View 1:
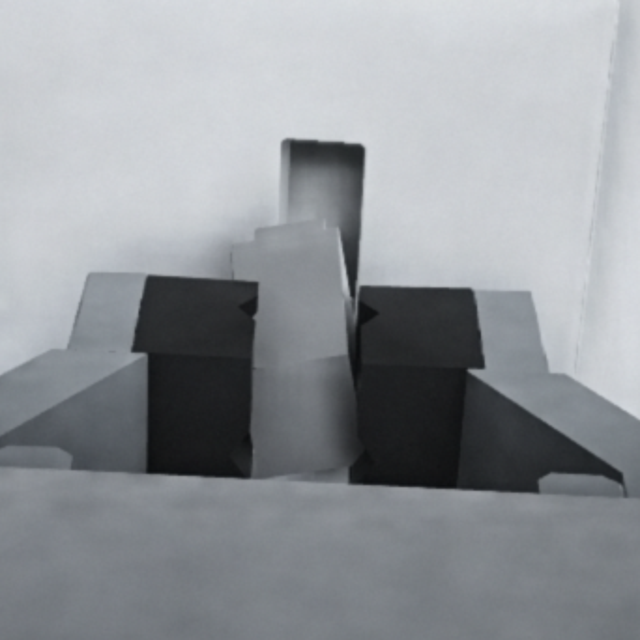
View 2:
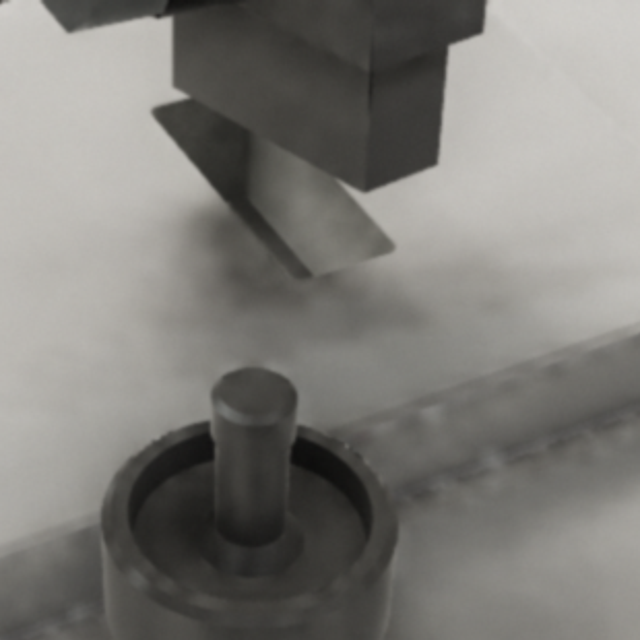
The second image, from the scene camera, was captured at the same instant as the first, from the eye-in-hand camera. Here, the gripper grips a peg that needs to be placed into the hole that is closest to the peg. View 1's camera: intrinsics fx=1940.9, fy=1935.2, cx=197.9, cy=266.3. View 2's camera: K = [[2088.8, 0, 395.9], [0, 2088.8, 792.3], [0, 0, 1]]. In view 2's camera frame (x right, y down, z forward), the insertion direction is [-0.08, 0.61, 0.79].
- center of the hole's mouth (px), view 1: (318, 242)
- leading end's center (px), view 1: (305, 315)
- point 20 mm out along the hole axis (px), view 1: (298, 337)
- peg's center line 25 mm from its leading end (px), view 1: (303, 414)
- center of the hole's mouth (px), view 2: (270, 176)
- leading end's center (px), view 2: (302, 124)
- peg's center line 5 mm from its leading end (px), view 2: (305, 48)
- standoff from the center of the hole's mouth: 6.9 mm
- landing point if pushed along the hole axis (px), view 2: (298, 215)
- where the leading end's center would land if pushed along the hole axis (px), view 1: (312, 283)

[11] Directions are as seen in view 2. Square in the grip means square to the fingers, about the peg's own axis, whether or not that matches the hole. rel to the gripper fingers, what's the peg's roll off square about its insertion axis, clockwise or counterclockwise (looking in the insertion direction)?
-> counterclockwise

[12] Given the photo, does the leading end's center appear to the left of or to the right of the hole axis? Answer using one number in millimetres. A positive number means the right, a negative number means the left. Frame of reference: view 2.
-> 1.9

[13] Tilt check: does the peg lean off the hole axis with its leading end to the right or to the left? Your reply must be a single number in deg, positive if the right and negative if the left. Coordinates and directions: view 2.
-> 0

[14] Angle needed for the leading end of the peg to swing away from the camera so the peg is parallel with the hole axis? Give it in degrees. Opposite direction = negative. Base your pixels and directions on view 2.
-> 9

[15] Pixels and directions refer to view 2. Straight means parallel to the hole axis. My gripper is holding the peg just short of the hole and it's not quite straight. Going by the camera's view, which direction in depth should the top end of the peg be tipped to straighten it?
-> Toward the camera

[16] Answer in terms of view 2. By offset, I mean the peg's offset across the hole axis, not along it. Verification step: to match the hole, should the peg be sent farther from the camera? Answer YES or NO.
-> YES

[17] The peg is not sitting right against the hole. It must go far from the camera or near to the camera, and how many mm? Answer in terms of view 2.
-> Far from the camera, by 4.0 mm.

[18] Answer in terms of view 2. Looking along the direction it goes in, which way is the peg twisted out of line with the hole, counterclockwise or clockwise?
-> It's twisted 13° counterclockwise out of line.

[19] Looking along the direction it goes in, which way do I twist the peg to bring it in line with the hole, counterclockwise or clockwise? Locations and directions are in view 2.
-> Twist it 13° clockwise.
